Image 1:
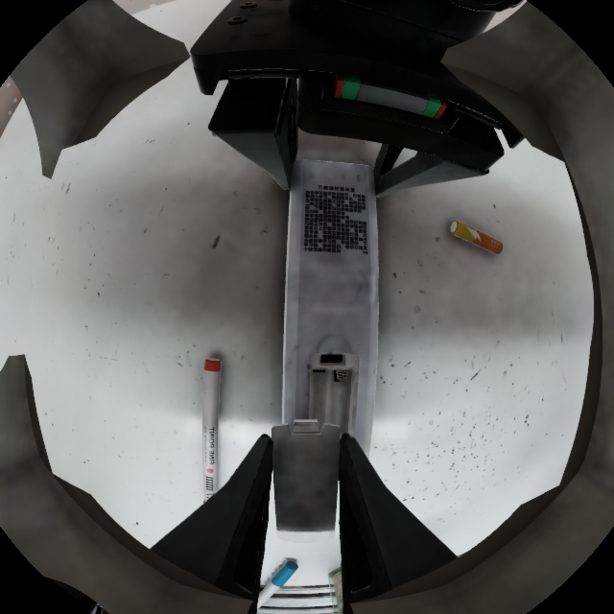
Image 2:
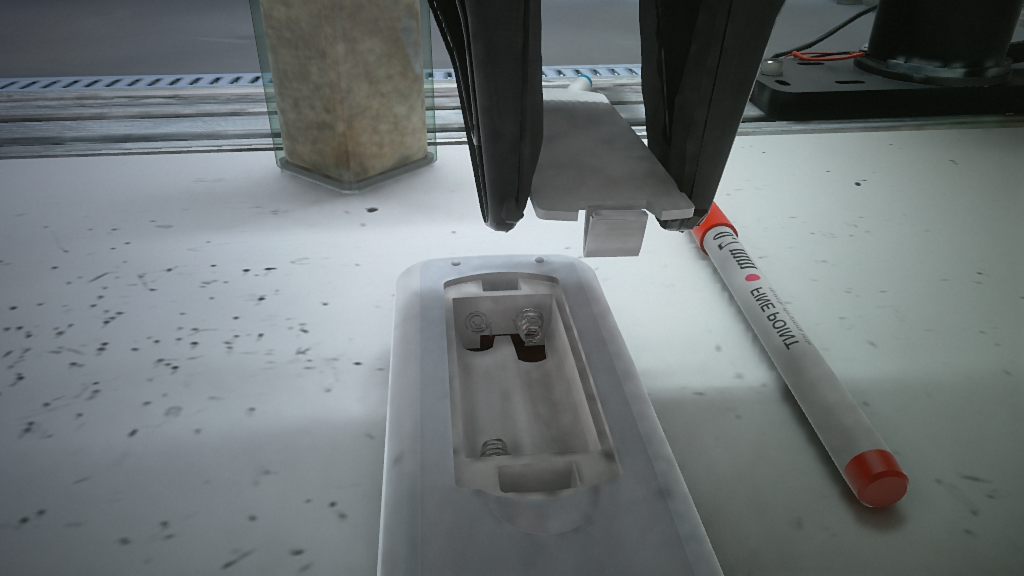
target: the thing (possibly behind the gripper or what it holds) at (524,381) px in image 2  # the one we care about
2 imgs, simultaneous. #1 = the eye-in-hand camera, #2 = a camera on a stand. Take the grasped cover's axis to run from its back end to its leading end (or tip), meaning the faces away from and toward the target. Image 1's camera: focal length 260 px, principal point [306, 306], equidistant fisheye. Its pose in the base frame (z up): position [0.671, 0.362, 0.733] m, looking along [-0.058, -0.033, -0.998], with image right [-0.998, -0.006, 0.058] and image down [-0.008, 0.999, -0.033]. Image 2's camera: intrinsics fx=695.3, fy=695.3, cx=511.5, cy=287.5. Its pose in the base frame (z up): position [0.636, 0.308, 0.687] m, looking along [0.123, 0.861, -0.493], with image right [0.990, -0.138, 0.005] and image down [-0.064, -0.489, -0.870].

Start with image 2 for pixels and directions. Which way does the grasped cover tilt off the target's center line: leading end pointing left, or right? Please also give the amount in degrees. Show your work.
Leading end at [610, 255]
10 mm back along its center line: [619, 199]
If it were straight, that would be at [615, 197]
The difference has a component of 3.7 px right
At about 6.58 px/mm, that's 3.7 / 6.58 = 0.6 mm
Its back end leans asin(0.6 / 10) = 3° that way, so its leading end points left
=> left, 3°
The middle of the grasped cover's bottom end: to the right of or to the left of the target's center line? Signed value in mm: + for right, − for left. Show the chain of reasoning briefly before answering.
Leading end at [610, 255], target at [524, 381]
Gap along the axis ≈ 25.1 mm
Pushed straight on, it lands at [599, 381]
Its miss has a component of 75.8 px right
Scale that way ≈ 5.62 px/mm
Offset = 75.8 / 5.62 = 13.5 mm
=> 13.5
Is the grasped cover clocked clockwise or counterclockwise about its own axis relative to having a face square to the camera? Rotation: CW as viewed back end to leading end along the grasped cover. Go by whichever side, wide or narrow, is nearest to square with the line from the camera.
counterclockwise
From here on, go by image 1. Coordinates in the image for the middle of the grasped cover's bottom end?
[305, 421]
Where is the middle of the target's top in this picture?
[330, 404]
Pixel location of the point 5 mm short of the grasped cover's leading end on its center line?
[305, 425]
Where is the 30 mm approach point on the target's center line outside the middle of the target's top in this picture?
[341, 429]
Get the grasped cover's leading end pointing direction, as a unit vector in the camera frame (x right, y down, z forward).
[-0.02, 0.09, 1.00]
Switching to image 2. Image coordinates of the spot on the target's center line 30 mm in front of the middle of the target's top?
[526, 227]
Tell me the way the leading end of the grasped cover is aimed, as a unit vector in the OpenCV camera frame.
[-0.06, 0.84, 0.54]
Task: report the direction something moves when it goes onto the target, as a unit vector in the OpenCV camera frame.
[-0.01, 0.87, 0.49]
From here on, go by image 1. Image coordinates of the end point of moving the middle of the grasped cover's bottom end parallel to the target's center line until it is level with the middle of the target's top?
[302, 401]
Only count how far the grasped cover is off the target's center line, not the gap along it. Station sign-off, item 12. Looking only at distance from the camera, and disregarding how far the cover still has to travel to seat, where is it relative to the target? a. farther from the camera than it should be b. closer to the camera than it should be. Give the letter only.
b
